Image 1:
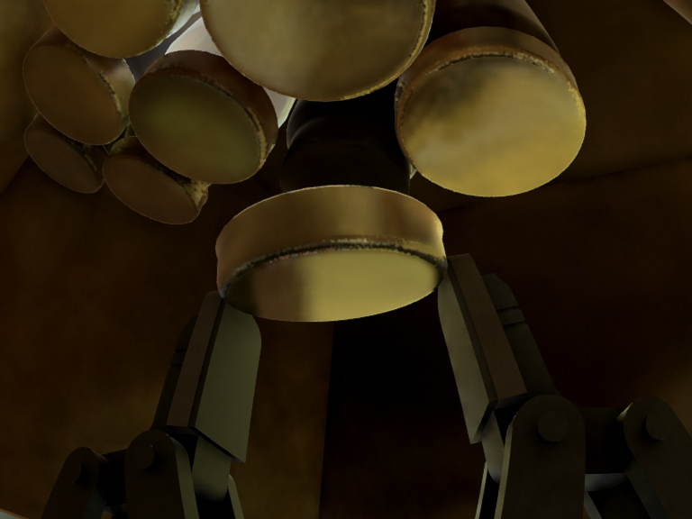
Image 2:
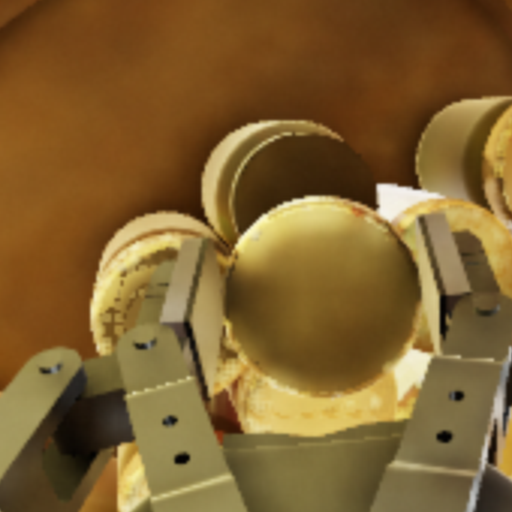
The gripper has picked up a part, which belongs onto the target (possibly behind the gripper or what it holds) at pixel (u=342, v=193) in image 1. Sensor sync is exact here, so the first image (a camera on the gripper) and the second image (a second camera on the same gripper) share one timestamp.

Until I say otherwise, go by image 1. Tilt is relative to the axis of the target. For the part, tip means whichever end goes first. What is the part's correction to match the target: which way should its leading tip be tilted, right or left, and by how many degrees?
Right, 16 degrees
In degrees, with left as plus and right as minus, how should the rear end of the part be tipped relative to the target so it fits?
+16°
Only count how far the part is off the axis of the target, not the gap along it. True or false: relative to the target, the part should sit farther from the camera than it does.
True
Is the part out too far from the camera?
No
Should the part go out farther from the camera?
Yes
